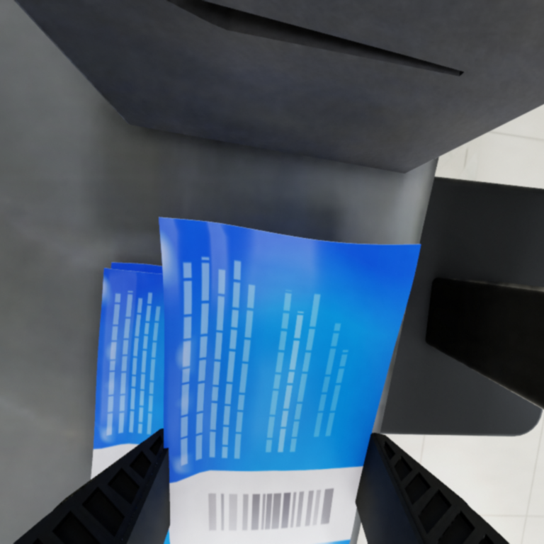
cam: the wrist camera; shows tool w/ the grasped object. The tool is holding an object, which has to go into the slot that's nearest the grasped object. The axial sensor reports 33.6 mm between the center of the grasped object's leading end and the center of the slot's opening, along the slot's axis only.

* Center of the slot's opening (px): (322, 44)
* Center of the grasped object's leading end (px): (301, 229)
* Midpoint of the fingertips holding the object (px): (272, 454)
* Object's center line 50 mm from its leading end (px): (280, 419)
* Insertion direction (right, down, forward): [0.10, -0.99, -0.06]
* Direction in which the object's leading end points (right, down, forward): [0.10, -0.96, -0.25]
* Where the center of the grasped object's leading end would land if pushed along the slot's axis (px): (318, 65)
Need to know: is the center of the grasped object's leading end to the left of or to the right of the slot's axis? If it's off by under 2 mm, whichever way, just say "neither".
neither
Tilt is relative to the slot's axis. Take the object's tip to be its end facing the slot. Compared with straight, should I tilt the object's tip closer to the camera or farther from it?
Farther from the camera.
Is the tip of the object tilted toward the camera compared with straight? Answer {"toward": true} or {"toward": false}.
{"toward": true}
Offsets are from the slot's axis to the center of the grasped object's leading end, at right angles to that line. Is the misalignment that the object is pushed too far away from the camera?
Yes
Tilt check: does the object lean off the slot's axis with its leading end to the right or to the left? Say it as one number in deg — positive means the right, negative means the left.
0
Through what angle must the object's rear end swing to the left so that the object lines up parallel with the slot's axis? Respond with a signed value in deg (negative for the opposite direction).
0
